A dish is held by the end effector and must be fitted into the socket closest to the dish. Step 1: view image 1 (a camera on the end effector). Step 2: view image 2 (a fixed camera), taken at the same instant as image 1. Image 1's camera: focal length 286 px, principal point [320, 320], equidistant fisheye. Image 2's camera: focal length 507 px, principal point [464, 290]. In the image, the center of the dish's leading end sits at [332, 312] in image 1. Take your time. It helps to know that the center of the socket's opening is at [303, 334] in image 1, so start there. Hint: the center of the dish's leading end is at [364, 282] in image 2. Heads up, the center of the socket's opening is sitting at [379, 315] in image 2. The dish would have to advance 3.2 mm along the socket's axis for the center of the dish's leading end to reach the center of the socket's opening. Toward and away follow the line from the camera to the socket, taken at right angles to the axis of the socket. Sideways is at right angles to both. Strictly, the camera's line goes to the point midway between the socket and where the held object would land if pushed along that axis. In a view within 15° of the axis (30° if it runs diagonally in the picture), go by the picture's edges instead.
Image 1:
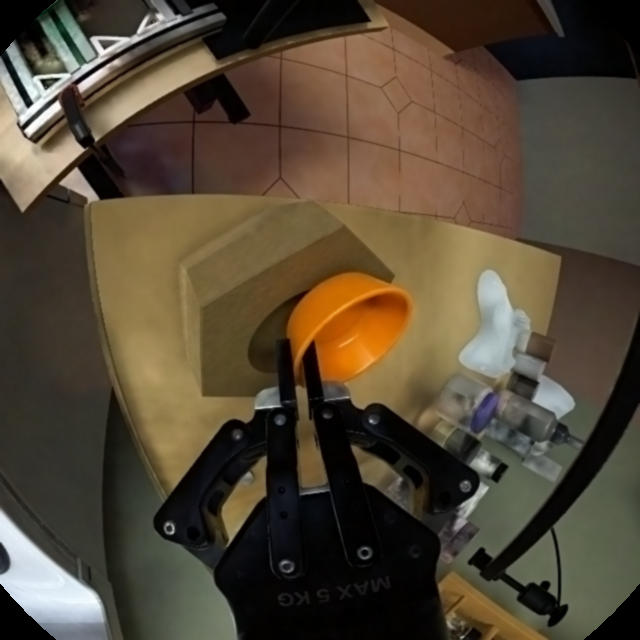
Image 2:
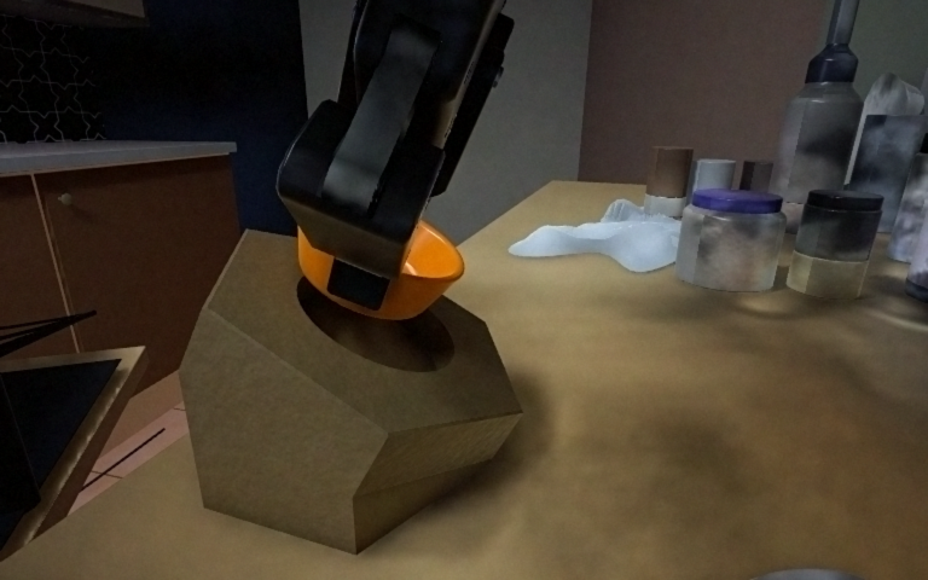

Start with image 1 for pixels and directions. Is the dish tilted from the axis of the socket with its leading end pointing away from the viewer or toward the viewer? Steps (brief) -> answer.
If it were straight, the dish would be seen about 59° from end-on
It's seen about 56° from end-on
Its tail end leans 59 - 56 = 3° toward the viewer, so its leading end points away from the viewer
Final answer: Away
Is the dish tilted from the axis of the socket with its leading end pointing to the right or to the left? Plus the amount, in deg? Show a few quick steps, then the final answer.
Leading end at [332, 312]
20 mm back along its center line: [350, 336]
If it were straight, that would be at [352, 336]
The difference has a component of 1.2 px to the left
At about 1.8 px/mm, that's 1.2 / 1.8 = 0.7 mm
Its tail end leans asin(0.7 / 20) = 2° that way, so its leading end points to the right
Final answer: Right, 2°
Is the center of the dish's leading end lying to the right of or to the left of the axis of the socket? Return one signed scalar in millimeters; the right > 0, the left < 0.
+21.6
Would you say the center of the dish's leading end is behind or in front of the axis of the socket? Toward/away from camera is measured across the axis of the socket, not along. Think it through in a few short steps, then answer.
Image 1: leading end at [332, 312], socket at [303, 334]
Image 2: leading end at [364, 282], socket at [379, 315]
Let g be the gap along the axis, d the offset away from image 1's camera, and s the offset to the right in image 1
s ≈ 21.6 mm
In image 1 it looks -0.3 mm out along the axis: 0.86 g + 0.51 d - 0.04 s = -0.3
In image 2 it looks -13.7 mm across the axis (right is positive): 0.89 d - 0.45 s = -13.7
Solving: g = 3.3 mm, d = -4.5 mm
Final answer: In front
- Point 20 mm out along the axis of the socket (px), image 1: [320, 358]
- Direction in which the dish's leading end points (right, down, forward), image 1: [-0.49, -0.67, 0.56]
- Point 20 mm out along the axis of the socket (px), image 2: [399, 278]
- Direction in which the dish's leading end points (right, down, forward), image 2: [-0.44, 0.81, 0.38]
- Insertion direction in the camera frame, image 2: [-0.47, 0.82, 0.33]
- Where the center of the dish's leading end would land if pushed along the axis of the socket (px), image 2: [361, 287]
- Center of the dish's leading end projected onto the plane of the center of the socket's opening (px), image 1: [329, 309]
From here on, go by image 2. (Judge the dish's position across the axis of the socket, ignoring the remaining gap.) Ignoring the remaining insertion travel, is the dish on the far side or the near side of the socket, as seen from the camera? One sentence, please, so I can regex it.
It is on the far side.
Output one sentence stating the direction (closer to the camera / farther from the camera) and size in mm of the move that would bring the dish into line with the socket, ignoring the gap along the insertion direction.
Move it 17.8 mm closer to the camera.
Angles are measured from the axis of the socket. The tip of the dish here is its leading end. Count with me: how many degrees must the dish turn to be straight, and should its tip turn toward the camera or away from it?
3 degrees, toward the camera.
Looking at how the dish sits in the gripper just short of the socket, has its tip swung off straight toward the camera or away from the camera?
Its tip has swung 3° away from the camera.
